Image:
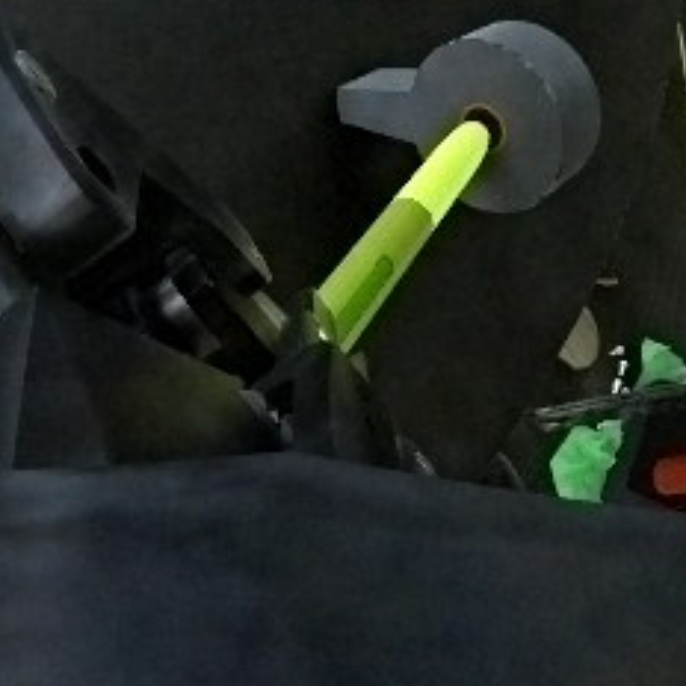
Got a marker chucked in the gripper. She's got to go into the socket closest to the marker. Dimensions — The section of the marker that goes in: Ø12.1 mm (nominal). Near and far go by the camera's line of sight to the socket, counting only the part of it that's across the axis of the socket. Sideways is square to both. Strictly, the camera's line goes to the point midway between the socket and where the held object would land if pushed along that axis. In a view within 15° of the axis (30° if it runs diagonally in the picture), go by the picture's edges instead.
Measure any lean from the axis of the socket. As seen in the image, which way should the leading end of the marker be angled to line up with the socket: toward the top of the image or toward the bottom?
bottom

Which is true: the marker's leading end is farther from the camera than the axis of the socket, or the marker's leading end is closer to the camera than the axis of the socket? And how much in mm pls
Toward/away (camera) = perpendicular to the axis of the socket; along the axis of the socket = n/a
Farther, 0.6 mm

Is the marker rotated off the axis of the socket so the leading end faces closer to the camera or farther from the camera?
Farther

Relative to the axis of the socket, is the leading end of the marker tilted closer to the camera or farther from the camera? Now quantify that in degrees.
Farther, 10°

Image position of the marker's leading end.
(475,134)

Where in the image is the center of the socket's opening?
(482,129)

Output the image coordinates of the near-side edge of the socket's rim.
(497,119)

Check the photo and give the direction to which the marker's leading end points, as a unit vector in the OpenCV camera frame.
[0.35, -0.48, 0.81]

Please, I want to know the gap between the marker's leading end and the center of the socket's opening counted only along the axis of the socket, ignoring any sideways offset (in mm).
3.4 mm

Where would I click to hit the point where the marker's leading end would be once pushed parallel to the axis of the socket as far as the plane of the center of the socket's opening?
(481,130)

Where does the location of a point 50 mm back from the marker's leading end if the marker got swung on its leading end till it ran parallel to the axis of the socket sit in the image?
(367,200)
